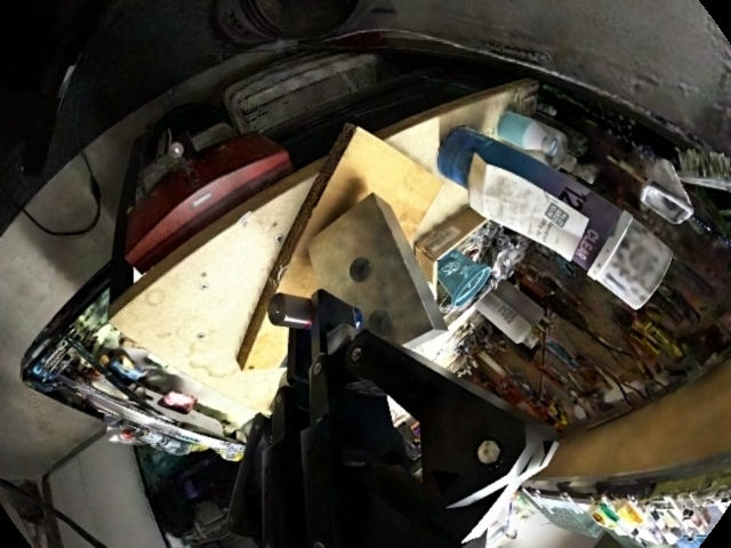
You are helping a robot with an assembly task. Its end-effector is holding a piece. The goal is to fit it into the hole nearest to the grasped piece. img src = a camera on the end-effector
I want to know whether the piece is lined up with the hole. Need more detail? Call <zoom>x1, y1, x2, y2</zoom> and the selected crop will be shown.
<zoom>270, 250, 430, 410</zoom>
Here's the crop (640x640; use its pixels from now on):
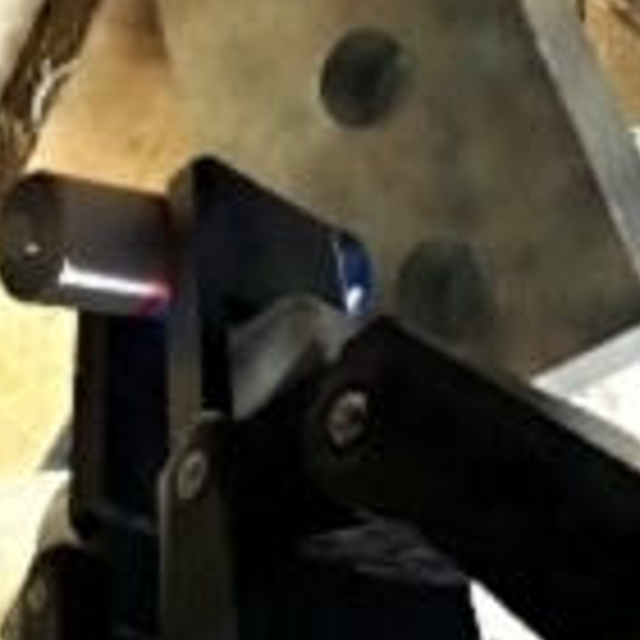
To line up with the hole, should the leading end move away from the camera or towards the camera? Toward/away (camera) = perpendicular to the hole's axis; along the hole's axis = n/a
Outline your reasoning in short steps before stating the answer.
Leading end at (333, 280), hole at (441, 293)
Gap along the axis ≈ 35.4 mm
Pushed straight in, it lands at (468, 296)
Its miss has a component of 27.4 px towards the camera
Scale that way ≈ 5.45 px/mm
Offset = 27.4 / 5.45 = 5.0 mm
Answer: away
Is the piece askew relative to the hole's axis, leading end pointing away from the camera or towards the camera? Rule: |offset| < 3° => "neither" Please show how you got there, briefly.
If it were straight, the piece would be seen about 37° from end-on
It's seen about 41° from end-on
Its back end leans 41 - 37 = 4° away from the camera, so its leading end points towards the camera
Answer: towards
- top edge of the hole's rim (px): (447, 236)
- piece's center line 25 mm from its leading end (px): (194, 261)
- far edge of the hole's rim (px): (393, 287)
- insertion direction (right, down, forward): [0.56, 0.20, 0.80]
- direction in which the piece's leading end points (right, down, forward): [0.61, 0.20, 0.76]
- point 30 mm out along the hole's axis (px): (327, 279)
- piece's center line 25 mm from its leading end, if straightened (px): (205, 263)
